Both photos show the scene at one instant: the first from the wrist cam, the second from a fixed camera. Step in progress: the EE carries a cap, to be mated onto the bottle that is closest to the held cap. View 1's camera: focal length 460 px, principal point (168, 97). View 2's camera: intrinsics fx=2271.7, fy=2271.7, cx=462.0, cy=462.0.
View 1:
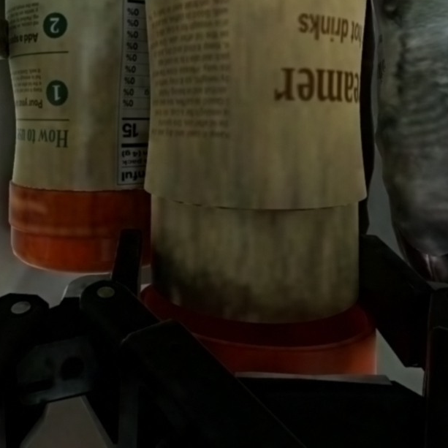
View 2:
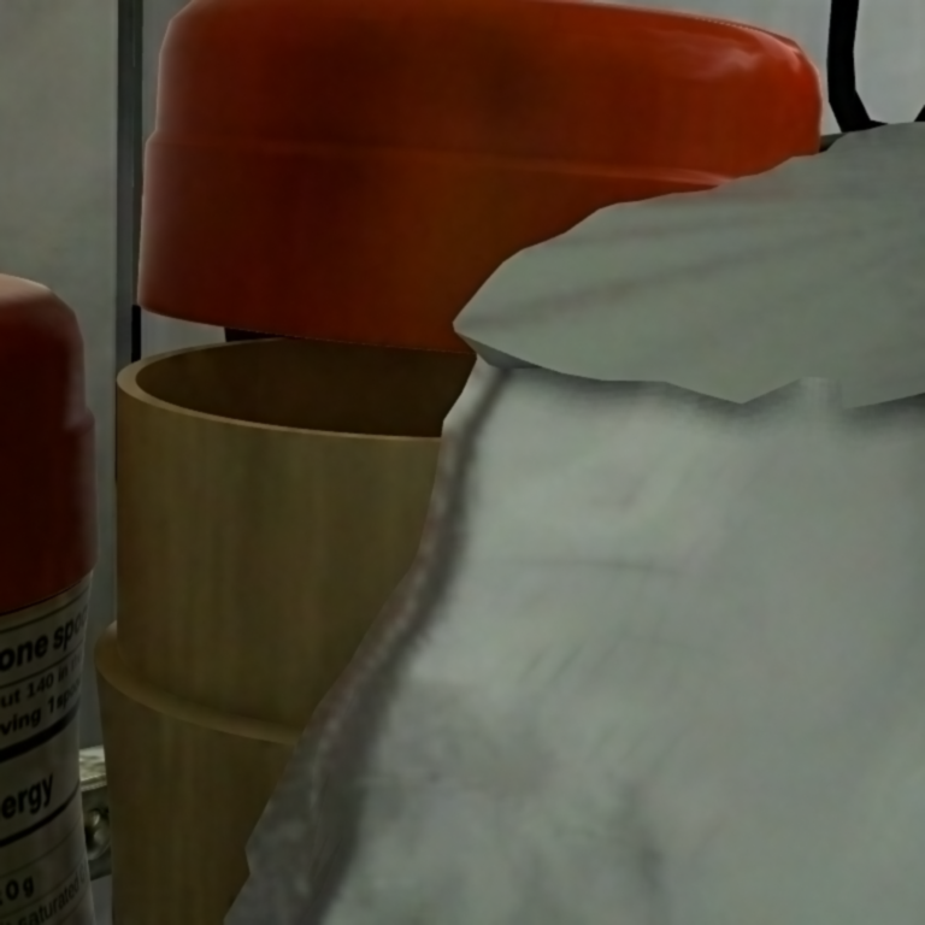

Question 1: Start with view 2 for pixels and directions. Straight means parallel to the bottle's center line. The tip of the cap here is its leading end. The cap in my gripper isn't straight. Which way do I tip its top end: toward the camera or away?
Toward the camera.
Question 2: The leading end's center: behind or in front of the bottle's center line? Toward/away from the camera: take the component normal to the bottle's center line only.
behind
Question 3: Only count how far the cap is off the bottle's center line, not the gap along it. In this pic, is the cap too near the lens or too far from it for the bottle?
Too far
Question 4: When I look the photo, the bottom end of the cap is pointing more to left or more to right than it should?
left
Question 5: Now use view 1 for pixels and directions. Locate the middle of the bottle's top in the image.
(251, 278)
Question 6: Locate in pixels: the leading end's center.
(251, 300)
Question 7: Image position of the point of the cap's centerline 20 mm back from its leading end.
(250, 366)
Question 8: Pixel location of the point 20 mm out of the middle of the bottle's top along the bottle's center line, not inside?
(251, 338)
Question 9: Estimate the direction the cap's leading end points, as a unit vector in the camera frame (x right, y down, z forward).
[0.04, -0.99, 0.12]
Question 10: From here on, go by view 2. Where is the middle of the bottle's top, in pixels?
(434, 380)
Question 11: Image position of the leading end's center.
(474, 329)
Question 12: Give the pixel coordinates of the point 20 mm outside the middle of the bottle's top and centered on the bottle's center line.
(441, 198)
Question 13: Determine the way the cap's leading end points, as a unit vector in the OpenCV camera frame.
[-0.07, 0.99, 0.13]
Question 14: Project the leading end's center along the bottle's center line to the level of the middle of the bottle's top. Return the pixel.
(472, 374)
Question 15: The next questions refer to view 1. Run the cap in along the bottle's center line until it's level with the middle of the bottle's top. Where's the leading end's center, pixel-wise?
(251, 284)
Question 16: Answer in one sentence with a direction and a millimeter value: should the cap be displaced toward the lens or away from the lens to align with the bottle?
It should be displaced 6.4 mm away from the lens.
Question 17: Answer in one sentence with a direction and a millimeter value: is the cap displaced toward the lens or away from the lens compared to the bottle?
It is displaced 6.4 mm toward the lens.
